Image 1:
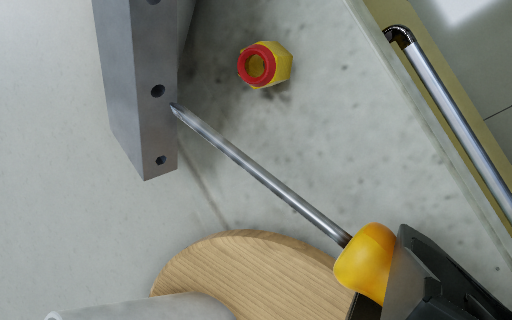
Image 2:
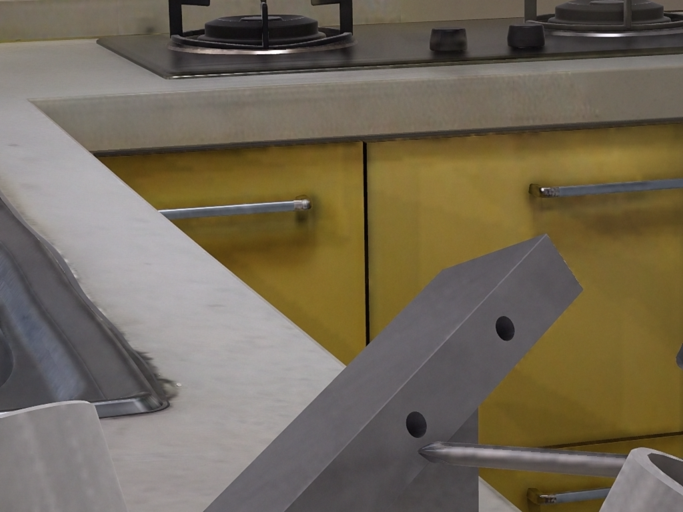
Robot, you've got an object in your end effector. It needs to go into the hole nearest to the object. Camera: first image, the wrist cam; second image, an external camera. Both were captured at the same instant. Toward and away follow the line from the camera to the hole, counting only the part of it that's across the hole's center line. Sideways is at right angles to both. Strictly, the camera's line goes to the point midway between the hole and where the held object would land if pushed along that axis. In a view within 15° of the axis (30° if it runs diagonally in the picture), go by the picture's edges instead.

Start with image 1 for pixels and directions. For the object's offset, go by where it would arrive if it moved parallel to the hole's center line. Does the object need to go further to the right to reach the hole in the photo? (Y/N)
N
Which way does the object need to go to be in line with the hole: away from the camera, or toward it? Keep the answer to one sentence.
It needs to go toward the camera.
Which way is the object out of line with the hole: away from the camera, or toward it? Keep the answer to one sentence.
It is out of line away from the camera.
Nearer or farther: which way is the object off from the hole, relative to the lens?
Farther
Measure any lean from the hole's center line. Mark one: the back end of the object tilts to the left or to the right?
right
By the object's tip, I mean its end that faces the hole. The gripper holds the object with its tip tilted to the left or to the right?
The tip is tilted to the left.
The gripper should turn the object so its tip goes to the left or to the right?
So the tip goes to the right.
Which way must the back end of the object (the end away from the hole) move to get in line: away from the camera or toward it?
Toward it
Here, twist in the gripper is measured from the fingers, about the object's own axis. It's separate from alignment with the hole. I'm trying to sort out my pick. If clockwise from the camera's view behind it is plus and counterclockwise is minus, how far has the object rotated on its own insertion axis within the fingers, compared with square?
-25°
